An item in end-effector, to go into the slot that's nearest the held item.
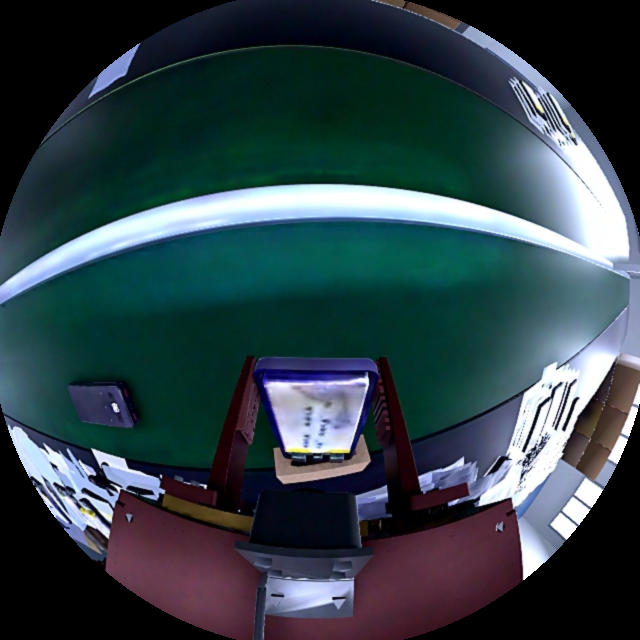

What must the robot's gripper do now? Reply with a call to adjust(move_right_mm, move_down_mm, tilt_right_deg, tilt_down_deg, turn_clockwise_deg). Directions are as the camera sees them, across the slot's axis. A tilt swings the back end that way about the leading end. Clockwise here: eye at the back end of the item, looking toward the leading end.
adjust(4.6, -1.1, 1, 4, -11)
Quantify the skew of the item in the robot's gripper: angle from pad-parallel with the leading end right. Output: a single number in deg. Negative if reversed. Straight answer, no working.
0
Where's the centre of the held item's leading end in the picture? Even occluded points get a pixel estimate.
(317,457)
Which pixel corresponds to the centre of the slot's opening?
(322,456)
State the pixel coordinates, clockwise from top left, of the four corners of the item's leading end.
(288,450), (347,451), (347,462), (287,461)
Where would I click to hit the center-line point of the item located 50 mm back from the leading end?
(317,437)
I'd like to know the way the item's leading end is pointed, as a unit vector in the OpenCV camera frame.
[0.00, 0.80, 0.60]
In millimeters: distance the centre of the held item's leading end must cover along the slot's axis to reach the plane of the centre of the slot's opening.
Can't tell exactly when looking along the axis: roughly 0 to 10 mm. A look from the side would help.
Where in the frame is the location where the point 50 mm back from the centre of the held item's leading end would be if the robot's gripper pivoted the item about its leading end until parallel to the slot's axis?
(317,442)
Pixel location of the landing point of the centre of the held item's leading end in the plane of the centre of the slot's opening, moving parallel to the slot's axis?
(317,457)
